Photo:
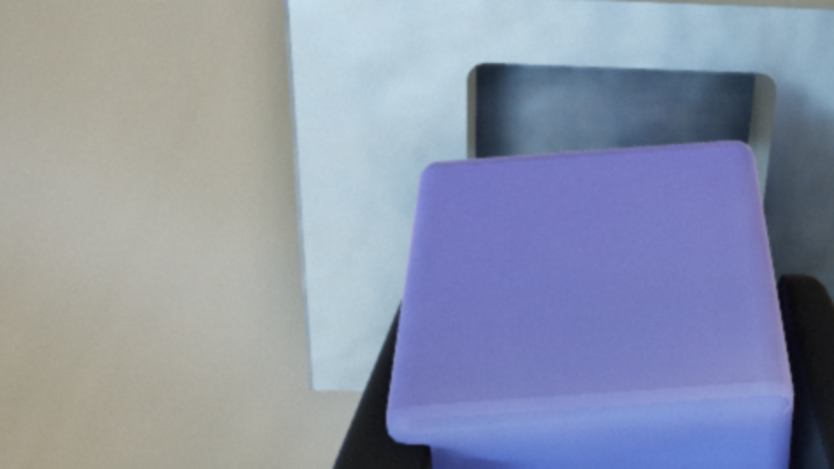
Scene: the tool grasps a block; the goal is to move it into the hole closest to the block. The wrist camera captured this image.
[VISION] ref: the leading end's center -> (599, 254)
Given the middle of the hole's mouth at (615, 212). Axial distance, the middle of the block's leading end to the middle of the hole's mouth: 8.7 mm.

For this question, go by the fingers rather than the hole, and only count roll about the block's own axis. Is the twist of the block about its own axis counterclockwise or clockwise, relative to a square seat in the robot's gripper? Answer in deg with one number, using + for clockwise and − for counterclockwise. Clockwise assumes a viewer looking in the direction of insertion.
-8

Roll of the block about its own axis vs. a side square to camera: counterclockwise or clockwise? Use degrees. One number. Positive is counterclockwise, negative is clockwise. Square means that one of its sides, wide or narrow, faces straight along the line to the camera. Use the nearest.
4

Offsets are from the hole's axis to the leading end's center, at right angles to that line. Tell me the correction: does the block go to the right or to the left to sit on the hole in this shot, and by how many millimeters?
To the right, 2 millimeters

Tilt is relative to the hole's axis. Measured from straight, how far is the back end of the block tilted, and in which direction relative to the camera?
20°, away from the camera

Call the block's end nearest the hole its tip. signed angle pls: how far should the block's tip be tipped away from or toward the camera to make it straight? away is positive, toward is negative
+20°

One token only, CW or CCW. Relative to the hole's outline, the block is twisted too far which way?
CCW

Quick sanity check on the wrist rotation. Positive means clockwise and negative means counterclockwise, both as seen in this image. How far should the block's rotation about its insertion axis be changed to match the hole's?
8°

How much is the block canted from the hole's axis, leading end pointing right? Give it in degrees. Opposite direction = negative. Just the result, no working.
1

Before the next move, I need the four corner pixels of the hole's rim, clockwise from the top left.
(466, 62), (778, 73), (746, 345), (466, 339)

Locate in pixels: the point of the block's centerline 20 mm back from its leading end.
(603, 448)

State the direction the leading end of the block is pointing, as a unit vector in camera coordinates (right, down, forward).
[-0.04, -0.68, 0.73]

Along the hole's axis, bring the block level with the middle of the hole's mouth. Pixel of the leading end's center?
(597, 208)

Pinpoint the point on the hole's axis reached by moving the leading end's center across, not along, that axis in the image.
(618, 258)

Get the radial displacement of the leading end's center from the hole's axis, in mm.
2 mm

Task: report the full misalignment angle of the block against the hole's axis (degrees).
20°
